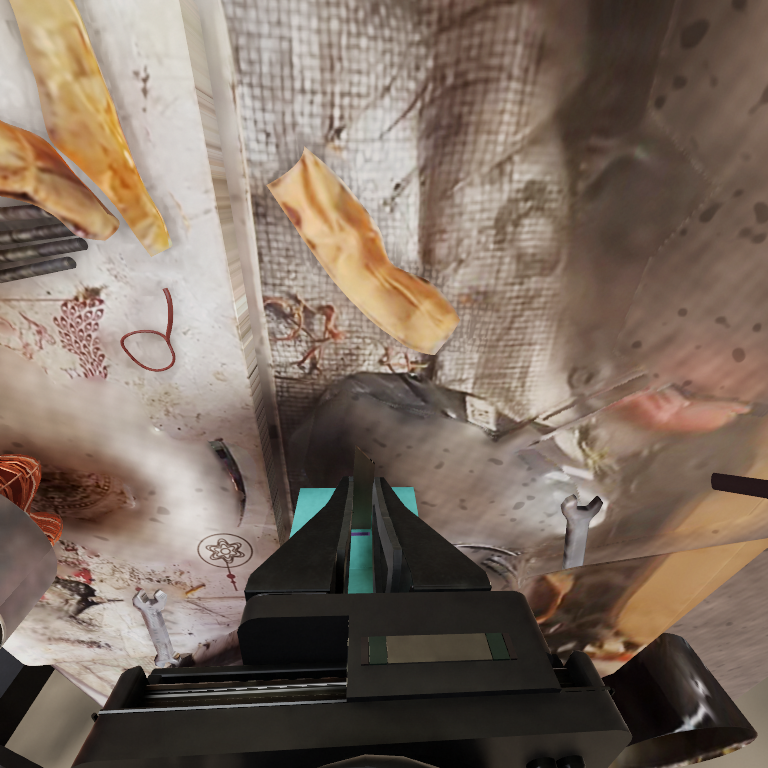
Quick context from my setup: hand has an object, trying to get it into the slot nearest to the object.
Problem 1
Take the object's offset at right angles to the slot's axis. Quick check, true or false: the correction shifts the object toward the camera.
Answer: True

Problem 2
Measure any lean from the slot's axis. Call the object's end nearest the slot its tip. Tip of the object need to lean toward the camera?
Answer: Yes

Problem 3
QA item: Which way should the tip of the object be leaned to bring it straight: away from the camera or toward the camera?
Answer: The tip should be leaned 5° toward the camera.

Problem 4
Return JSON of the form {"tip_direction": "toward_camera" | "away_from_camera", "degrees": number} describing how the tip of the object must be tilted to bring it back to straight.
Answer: {"tip_direction": "toward_camera", "degrees": 5}

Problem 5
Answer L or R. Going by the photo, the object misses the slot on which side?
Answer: R
